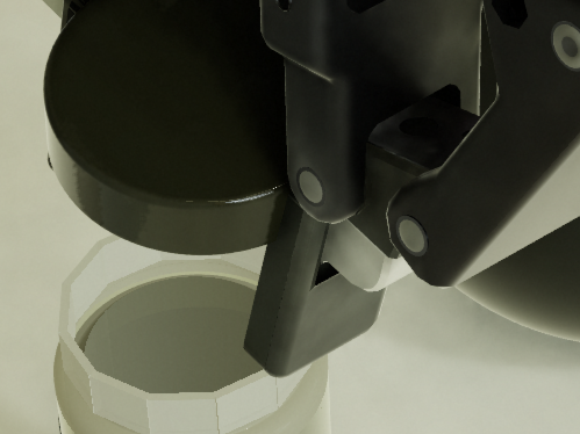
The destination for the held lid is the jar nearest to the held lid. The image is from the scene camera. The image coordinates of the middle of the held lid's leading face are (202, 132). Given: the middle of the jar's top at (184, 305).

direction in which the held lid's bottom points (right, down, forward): [0.01, 0.58, 0.81]
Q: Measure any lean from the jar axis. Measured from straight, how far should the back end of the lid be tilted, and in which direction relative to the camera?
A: 7°, away from the camera
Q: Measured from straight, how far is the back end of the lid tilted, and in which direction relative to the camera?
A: 7°, toward the camera
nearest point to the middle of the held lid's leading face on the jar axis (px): (170, 151)
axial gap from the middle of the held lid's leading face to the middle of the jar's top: 32 mm
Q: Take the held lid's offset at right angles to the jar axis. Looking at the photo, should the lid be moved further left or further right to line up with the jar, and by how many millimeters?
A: Further left, 5 mm
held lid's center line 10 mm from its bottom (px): (202, 87)
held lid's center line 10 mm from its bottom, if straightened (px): (198, 81)
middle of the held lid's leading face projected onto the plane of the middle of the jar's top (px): (215, 286)
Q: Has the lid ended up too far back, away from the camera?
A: Yes
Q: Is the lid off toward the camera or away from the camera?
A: away from the camera
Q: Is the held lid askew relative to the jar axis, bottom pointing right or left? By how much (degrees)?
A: left, 2 deg
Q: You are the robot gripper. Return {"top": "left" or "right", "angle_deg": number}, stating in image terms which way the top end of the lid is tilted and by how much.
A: {"top": "right", "angle_deg": 2}
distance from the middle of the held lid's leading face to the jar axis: 6 mm
